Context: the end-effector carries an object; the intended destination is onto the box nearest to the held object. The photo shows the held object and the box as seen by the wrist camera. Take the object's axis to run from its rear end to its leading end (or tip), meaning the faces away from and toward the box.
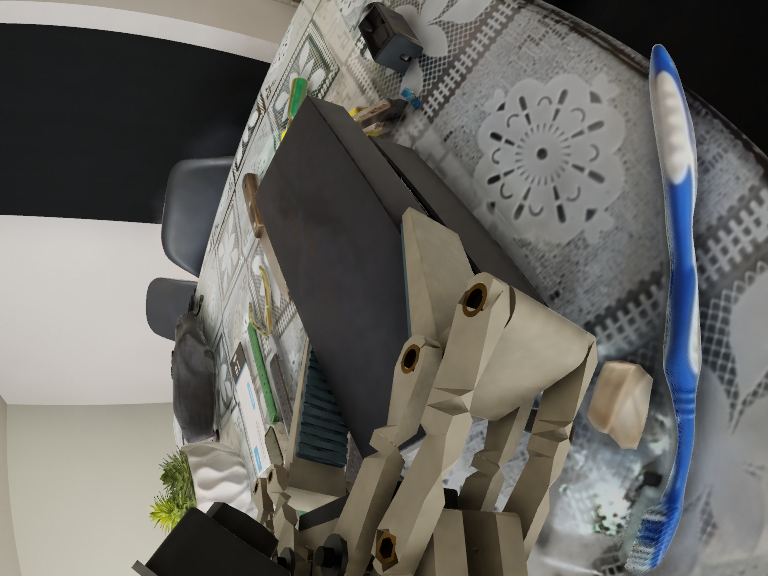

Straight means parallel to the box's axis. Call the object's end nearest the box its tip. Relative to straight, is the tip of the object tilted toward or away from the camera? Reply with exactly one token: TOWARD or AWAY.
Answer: AWAY

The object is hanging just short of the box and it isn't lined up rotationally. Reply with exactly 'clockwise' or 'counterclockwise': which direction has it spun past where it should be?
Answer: clockwise

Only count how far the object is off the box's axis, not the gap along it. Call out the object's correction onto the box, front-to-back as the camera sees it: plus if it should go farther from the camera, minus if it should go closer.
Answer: +4.6 mm
